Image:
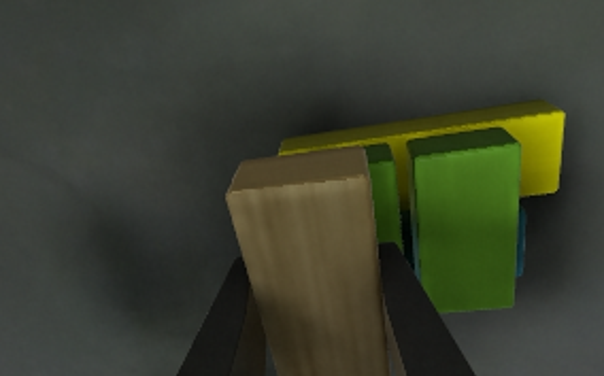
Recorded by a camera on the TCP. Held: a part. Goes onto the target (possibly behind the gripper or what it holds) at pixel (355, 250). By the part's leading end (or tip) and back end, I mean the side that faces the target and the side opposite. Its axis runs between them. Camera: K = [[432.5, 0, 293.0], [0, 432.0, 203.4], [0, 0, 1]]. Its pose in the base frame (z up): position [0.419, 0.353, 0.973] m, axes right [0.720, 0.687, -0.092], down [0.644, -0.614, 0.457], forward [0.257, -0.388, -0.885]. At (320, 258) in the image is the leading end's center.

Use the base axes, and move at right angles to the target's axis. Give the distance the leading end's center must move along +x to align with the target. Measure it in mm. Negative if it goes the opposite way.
17.0

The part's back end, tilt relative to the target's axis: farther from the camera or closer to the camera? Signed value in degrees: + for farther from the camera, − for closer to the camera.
3

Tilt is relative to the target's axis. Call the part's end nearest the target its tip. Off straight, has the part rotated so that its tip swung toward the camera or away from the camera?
Toward the camera

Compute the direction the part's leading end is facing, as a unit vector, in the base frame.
[-0.04, 0.02, -1.00]

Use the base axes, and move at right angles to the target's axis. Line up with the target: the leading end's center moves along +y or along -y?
-y

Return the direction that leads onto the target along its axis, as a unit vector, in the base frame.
[0.00, 0.00, -1.00]

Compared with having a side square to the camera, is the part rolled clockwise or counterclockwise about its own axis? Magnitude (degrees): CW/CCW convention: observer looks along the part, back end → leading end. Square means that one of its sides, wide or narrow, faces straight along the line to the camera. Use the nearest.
Counterclockwise, 10°

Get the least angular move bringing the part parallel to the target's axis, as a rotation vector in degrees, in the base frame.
[-1, -2, 0]

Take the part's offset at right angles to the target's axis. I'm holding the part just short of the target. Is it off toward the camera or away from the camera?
It's off toward the camera.

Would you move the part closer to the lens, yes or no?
No

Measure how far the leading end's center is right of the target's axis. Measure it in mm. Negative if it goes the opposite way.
-9.5

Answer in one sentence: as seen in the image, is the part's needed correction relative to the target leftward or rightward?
Its needed correction is rightward.

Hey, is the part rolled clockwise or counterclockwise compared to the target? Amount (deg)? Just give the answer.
0°
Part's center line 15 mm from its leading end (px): (318, 301)
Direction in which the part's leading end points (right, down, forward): [0.08, -0.50, 0.86]
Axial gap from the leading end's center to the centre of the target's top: 25.1 mm
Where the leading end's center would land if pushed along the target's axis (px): (323, 208)
